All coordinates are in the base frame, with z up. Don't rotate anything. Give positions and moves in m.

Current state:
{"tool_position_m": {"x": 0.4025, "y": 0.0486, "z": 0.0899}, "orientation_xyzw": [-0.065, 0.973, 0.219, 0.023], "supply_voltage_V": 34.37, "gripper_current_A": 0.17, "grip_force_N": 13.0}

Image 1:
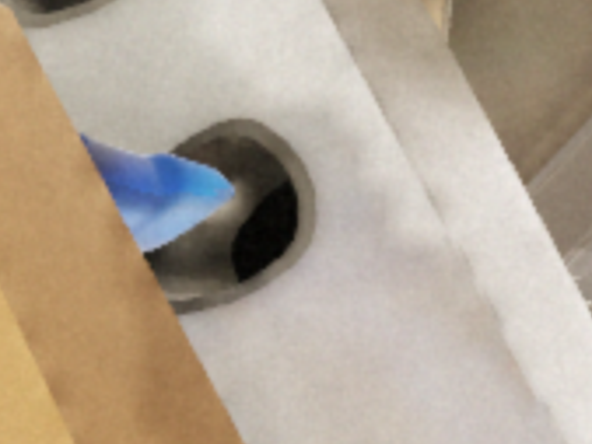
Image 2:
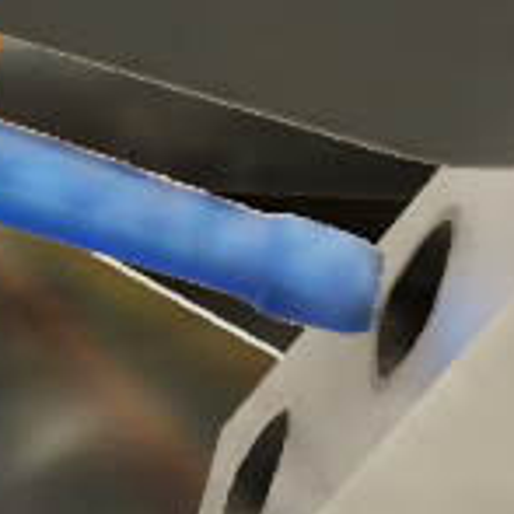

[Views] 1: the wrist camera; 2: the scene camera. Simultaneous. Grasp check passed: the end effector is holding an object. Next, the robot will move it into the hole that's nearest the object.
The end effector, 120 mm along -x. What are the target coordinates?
{"x": 0.2825, "y": 0.0486, "z": 0.0899}
